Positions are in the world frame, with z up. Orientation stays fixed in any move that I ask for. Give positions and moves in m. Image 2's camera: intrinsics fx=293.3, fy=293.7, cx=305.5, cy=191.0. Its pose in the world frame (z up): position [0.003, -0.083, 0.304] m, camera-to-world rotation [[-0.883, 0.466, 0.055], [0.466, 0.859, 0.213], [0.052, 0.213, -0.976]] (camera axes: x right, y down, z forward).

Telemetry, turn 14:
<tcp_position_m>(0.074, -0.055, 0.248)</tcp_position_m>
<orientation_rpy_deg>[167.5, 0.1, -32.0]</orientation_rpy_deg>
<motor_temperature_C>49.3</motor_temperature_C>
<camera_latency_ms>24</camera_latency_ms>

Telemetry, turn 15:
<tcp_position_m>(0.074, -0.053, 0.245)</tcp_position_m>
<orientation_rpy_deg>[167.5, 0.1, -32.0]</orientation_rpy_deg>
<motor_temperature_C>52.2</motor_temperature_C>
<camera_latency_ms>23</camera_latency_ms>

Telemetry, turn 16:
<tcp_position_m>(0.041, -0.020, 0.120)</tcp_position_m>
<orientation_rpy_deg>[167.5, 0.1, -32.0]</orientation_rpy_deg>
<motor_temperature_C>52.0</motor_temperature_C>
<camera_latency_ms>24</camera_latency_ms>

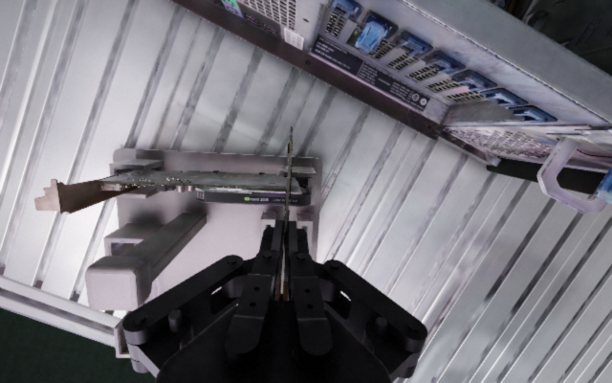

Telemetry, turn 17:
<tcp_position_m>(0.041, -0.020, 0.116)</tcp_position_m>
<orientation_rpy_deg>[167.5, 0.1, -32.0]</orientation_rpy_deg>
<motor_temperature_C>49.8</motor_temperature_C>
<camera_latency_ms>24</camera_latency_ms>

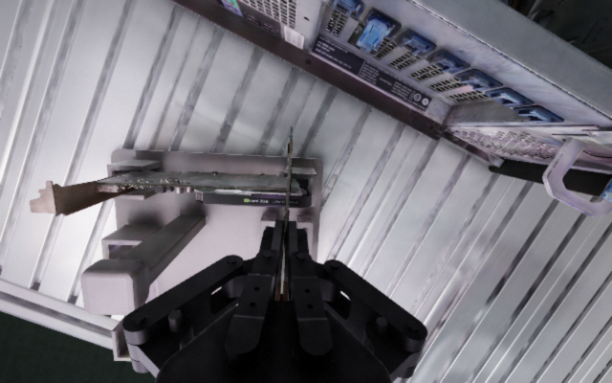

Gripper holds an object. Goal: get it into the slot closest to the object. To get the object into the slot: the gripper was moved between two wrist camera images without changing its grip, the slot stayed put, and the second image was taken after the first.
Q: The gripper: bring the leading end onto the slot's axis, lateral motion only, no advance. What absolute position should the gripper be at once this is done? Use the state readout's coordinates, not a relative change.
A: (0.041, -0.021, 0.114)

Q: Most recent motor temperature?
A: 49.8 C

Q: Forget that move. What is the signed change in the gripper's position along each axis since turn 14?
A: (-0.033, 0.035, -0.132)
